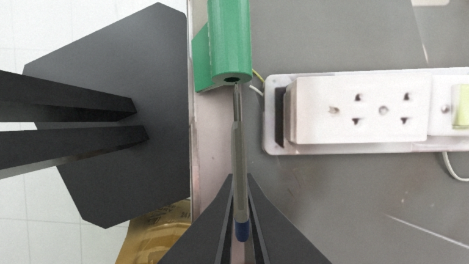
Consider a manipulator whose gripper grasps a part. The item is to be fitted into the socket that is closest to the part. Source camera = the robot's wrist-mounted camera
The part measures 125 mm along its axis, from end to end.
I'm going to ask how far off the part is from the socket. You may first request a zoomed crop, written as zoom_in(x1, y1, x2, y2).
zoom_in(180, 40, 280, 140)
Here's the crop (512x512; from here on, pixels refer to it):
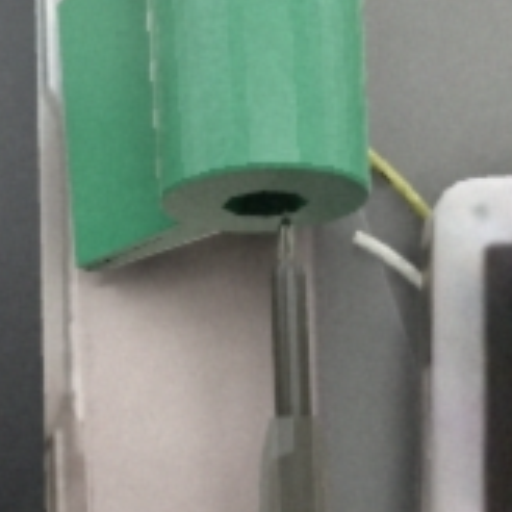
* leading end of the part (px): (285,211)
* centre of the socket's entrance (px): (265,204)
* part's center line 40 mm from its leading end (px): (296,482)
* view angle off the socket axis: 73°
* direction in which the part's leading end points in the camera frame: [-0.04, -1.00, -0.08]
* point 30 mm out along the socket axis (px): (275,403)
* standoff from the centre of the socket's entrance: 2 mm
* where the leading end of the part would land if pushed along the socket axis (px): (284,196)
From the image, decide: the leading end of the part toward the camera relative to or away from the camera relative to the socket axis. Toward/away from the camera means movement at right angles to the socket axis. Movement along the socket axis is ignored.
toward
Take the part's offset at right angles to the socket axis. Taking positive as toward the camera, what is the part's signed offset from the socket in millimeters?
+3 mm
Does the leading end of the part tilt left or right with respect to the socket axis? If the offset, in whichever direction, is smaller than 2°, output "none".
none
